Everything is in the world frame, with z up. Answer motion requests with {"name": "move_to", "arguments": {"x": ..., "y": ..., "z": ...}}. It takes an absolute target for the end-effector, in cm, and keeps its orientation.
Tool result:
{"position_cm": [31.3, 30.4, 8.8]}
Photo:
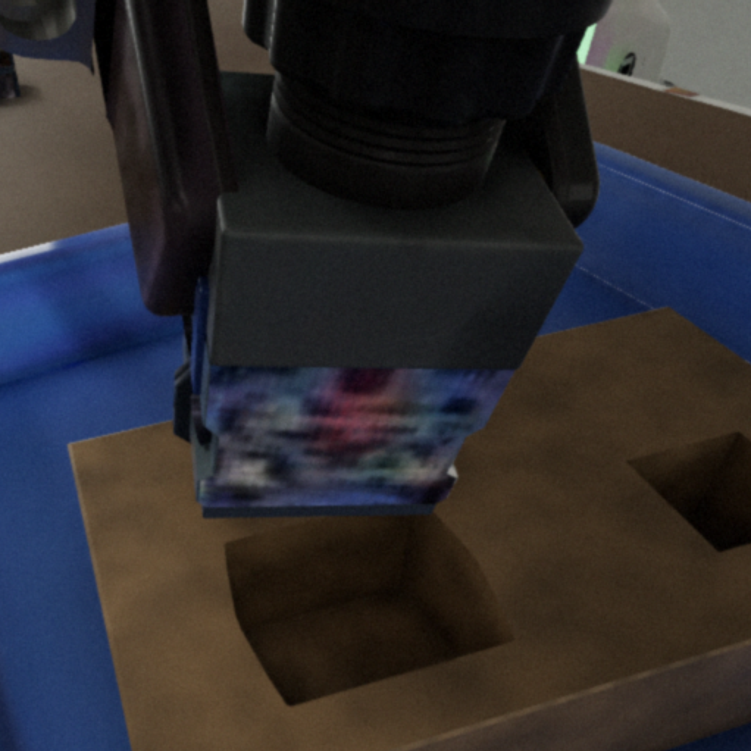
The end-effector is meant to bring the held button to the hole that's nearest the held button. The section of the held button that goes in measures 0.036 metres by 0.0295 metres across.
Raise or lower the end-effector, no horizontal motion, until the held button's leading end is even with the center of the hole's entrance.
{"name": "move_to", "arguments": {"x": 31.3, "y": 30.4, "z": 6.1}}
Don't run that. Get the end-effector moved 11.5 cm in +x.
{"name": "move_to", "arguments": {"x": 42.8, "y": 30.4, "z": 8.8}}
